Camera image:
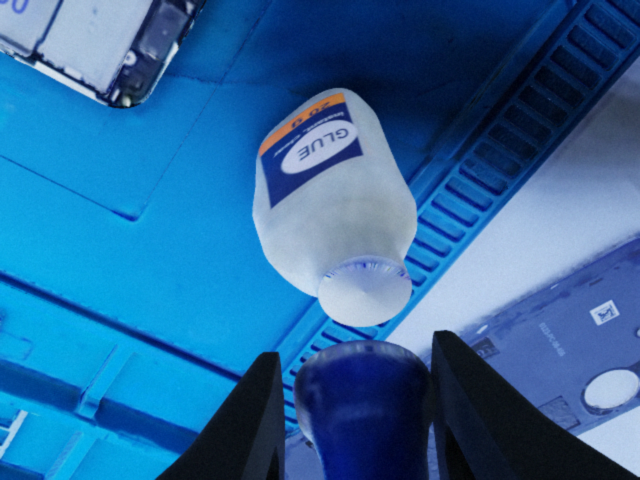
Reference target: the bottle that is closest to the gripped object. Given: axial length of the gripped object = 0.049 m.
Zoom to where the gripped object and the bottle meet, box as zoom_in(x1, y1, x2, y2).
zoom_in(240, 120, 600, 480)
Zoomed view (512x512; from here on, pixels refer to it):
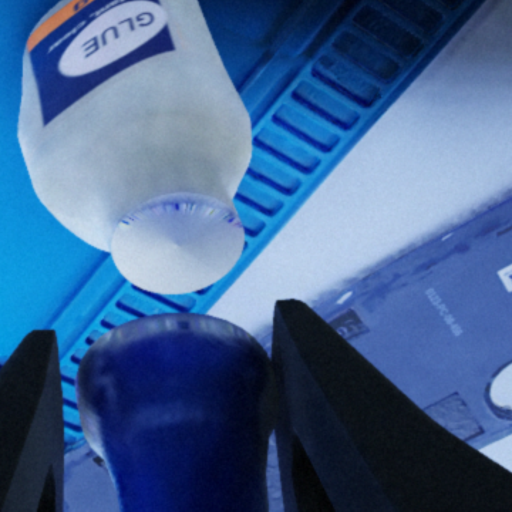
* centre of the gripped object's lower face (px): (173, 378)
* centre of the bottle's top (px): (177, 246)
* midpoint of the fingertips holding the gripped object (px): (165, 356)
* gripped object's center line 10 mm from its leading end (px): (183, 446)
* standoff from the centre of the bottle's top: 21.4 mm

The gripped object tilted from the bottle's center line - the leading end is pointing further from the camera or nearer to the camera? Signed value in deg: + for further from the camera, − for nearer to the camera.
-1

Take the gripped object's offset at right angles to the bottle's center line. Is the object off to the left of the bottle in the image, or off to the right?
It's off to the left.

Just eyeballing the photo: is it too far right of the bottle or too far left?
It's too far left.

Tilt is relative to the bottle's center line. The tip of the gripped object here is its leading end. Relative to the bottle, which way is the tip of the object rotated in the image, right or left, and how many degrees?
Right, 2 degrees

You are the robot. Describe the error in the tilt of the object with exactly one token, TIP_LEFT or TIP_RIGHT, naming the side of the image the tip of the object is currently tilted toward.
TIP_RIGHT

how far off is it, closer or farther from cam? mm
farther, 2.3 mm

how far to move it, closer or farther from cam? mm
closer, 2.3 mm
